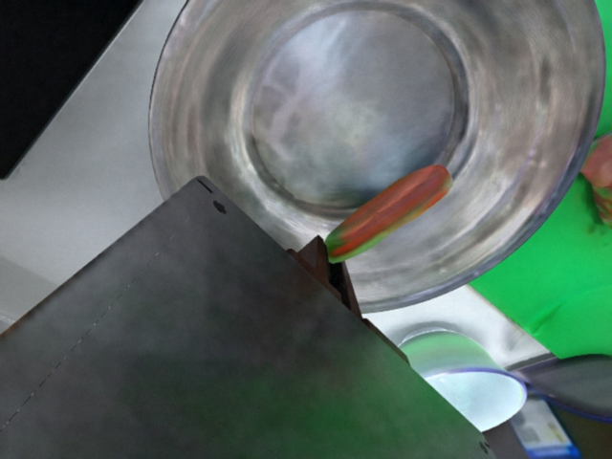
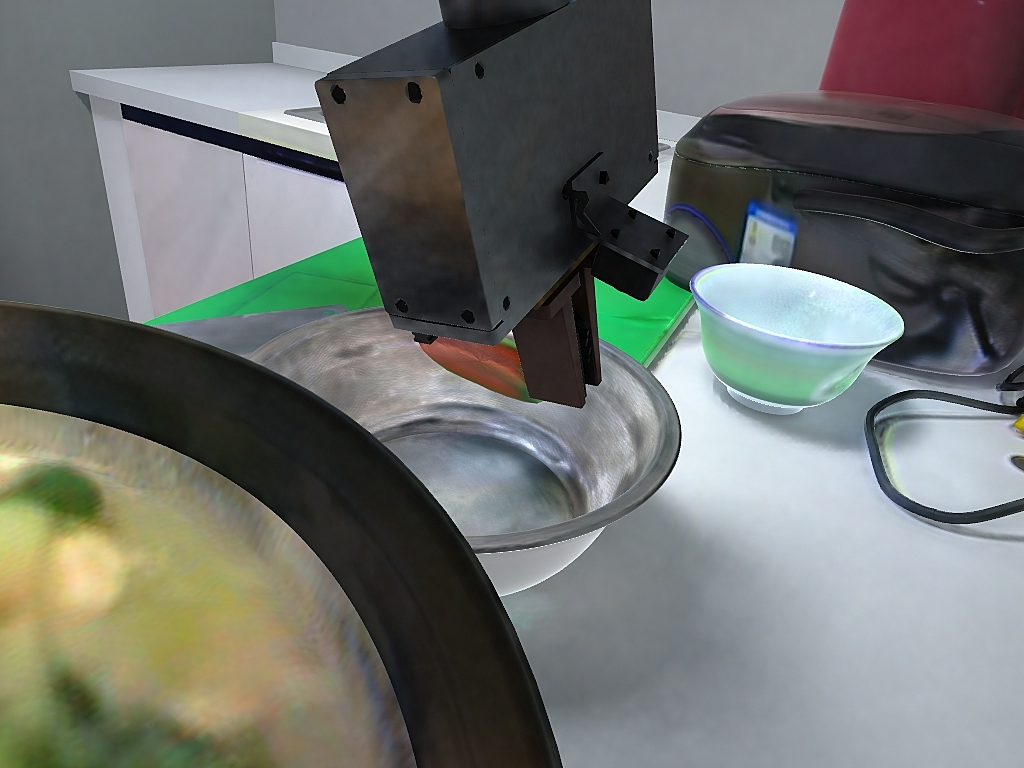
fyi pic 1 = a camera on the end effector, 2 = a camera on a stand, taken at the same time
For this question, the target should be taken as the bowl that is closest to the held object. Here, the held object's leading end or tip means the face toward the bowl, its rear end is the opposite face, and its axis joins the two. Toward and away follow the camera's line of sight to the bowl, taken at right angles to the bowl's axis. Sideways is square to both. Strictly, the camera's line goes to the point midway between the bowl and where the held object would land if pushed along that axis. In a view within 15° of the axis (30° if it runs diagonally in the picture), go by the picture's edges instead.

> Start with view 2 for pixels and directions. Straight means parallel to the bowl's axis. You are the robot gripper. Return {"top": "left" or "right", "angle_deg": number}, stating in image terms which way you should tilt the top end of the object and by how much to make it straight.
{"top": "left", "angle_deg": 6}
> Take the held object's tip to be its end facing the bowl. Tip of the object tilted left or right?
Left
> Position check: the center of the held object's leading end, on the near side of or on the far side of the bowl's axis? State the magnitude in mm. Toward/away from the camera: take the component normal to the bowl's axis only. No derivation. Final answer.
Far side, 5 mm
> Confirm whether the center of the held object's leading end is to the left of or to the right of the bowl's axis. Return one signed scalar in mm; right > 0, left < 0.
13
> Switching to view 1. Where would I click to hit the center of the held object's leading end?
(372, 200)
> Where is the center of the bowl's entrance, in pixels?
(371, 173)
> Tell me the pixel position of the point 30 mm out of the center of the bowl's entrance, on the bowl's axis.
(384, 207)
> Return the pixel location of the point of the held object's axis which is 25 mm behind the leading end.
(380, 233)
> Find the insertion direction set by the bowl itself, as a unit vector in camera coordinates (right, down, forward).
[-0.05, -0.61, 0.79]
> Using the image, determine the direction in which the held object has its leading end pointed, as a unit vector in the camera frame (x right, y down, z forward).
[-0.01, -0.69, 0.72]
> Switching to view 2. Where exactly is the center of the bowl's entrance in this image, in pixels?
(453, 395)
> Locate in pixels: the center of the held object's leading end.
(480, 384)
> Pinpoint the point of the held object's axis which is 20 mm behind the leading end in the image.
(487, 348)
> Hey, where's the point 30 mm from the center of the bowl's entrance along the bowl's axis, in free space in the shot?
(456, 339)
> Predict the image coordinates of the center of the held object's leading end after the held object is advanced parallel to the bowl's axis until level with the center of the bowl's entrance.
(479, 391)
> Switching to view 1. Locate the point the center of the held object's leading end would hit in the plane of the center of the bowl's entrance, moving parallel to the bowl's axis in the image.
(371, 196)
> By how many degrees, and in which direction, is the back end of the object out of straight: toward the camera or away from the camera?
4°, away from the camera
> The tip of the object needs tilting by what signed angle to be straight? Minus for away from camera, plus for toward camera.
-4°
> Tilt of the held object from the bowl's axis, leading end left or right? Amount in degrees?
Right, 5°
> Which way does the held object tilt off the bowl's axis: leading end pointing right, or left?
Right
